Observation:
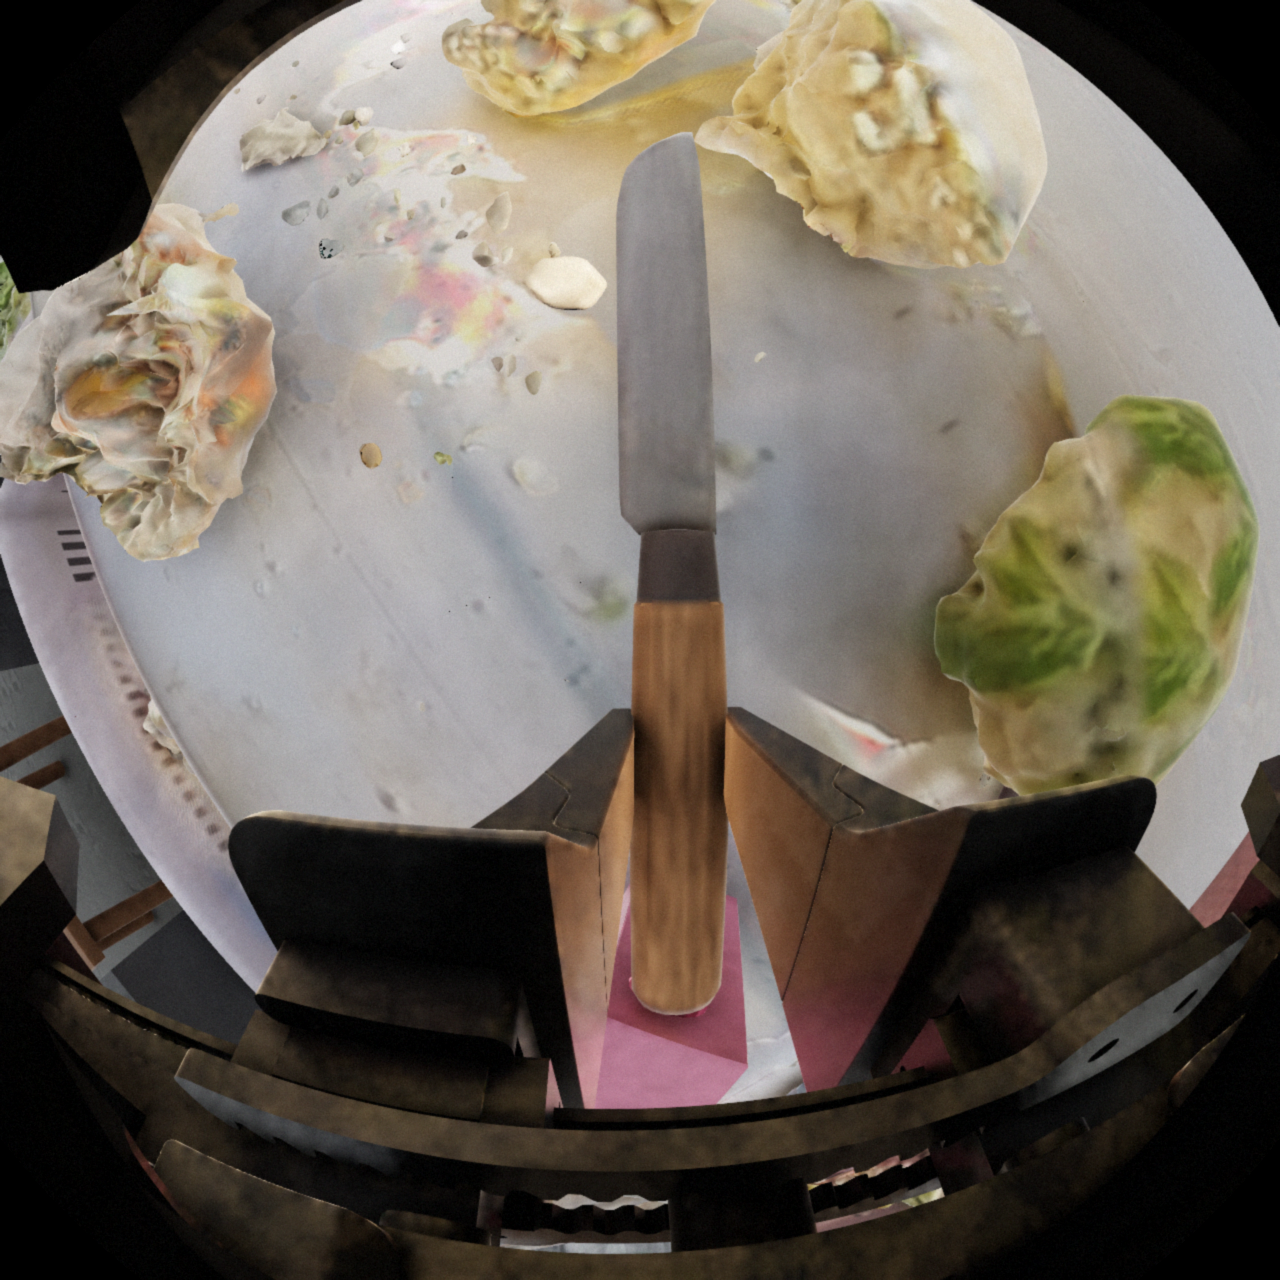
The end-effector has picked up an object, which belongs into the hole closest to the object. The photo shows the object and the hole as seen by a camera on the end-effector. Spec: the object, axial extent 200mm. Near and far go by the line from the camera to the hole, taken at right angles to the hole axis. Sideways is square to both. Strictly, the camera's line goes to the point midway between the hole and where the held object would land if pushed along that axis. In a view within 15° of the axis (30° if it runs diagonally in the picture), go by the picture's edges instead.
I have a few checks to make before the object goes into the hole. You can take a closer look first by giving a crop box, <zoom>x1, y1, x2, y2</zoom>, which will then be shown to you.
<zoom>420, 720, 890, 1190</zoom>
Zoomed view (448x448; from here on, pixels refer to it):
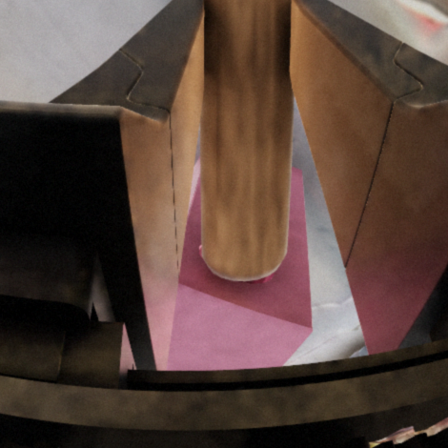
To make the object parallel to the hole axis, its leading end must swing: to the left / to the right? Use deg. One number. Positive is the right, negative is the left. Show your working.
Leading end at (243, 265)
50 mm back along its center line: (246, 102)
If it were straight, that would be at (337, 110)
The difference has a component of 81.2 px to the left
At about 4.5 px/mm, that's 81.2 / 4.5 = 18.0 mm
Its back end leans asin(18.0 / 50) = 21° that way, so its leading end points to the right
=> -21
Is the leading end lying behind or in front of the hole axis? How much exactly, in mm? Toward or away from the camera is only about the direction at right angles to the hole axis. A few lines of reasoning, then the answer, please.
Leading end at (243, 265), hole at (237, 261)
Gap along the axis ≈ 4.7 mm
Pushed straight in, it lands at (236, 277)
Its miss has a component of 14.4 px toward the viewer
Scale that way ≈ 2.19 px/mm
Offset = 14.4 / 2.19 = 6.6 mm
=> 6.6 mm in front
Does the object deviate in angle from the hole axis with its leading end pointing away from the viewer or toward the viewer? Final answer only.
Away
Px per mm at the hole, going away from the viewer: 2.1
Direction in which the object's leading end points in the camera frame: [0.02, 0.99, 0.15]
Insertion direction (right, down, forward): [-0.40, 0.91, 0.10]
